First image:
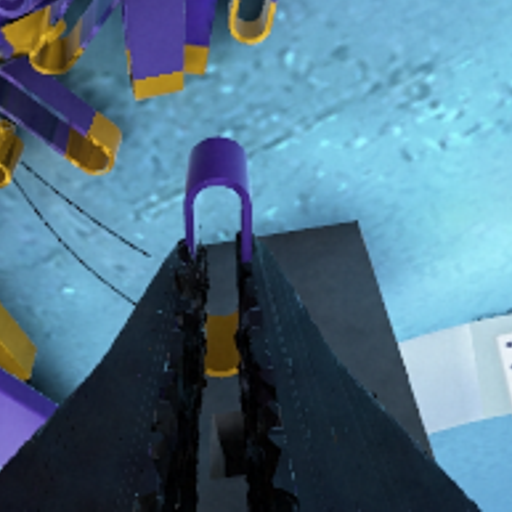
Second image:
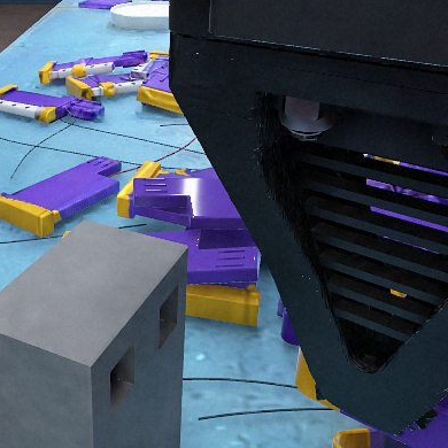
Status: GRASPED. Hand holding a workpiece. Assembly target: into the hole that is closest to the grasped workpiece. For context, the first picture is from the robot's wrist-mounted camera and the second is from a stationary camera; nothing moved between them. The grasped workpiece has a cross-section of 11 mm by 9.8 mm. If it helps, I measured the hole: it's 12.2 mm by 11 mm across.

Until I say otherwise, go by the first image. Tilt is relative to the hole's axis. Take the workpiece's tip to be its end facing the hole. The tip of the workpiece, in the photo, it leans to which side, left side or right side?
left

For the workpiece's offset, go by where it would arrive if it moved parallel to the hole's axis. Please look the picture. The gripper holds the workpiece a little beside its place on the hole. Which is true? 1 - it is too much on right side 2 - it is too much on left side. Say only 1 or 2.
1

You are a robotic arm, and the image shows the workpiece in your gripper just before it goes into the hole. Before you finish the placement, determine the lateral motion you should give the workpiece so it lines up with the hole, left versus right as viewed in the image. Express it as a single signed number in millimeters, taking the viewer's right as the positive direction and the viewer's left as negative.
-2.1 mm

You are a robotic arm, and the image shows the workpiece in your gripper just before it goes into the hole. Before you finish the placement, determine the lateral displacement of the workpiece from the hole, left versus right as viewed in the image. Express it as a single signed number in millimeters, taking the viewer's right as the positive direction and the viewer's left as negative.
+2.1 mm

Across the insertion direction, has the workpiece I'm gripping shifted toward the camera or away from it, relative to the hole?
It has shifted toward the camera.
